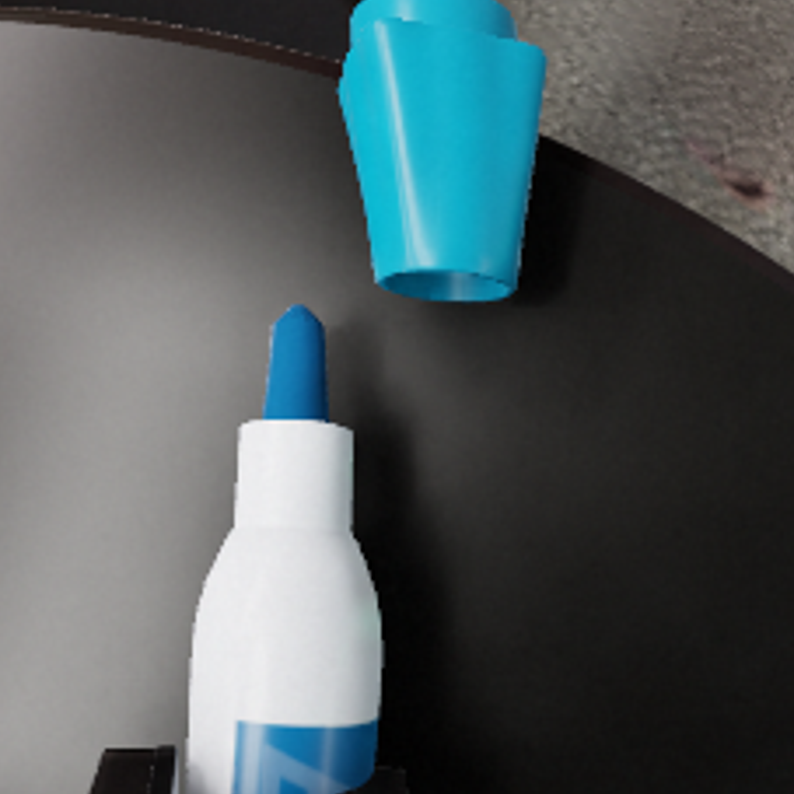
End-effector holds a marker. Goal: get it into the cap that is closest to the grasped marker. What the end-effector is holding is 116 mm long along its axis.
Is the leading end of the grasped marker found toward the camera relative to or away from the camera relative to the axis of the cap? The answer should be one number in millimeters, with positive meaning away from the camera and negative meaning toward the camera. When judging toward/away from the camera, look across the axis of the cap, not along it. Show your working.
Leading end at (299, 307), cap at (446, 286)
Gap along the axis ≈ 2.0 mm
Pushed straight in, it lands at (299, 287)
Its miss has a component of 7.3 px away from the camera
Scale that way ≈ 2.53 px/mm
Offset = 7.3 / 2.53 = 2.9 mm
Answer: +2.9
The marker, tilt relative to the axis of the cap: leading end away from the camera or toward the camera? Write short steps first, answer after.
If it were straight, the marker would be seen about 78° from end-on
It's seen about 71° from end-on
Its rear end leans 78 - 71 = 7° toward the camera, so its leading end points away from the camera
Answer: Away
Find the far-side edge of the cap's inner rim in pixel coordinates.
(440, 300)
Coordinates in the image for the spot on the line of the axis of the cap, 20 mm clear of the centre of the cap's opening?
(441, 506)
